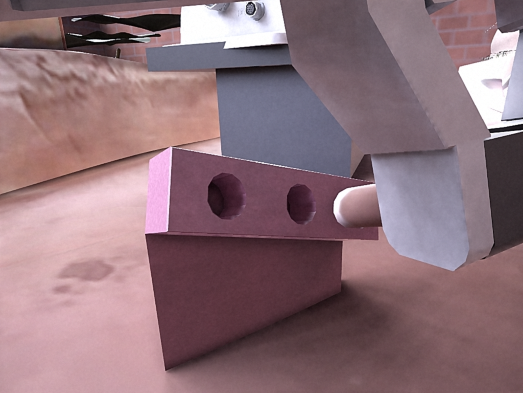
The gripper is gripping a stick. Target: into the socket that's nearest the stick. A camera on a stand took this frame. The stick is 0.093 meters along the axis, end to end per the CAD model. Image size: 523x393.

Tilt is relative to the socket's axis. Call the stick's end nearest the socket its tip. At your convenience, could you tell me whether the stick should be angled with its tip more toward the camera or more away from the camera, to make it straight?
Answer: Toward
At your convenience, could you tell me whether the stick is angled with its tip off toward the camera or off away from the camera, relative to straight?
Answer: Away
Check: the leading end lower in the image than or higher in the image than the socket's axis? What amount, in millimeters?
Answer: Lower, 3 mm
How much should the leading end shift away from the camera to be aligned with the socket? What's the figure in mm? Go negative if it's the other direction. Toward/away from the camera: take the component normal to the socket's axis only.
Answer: 0
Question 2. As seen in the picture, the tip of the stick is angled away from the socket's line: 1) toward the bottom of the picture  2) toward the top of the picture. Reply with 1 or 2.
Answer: 2
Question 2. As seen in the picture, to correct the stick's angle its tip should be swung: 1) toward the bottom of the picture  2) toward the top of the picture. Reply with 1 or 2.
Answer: 1
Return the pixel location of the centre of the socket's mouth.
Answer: x=301, y=204
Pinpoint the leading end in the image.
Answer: x=350, y=208
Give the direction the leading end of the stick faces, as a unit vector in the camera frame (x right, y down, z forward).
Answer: [-0.30, 0.03, 0.95]
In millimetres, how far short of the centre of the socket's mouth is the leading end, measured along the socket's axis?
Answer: 22 mm
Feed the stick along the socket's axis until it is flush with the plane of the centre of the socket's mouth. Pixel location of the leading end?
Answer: x=303, y=213
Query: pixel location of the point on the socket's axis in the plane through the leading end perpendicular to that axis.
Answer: x=348, y=197
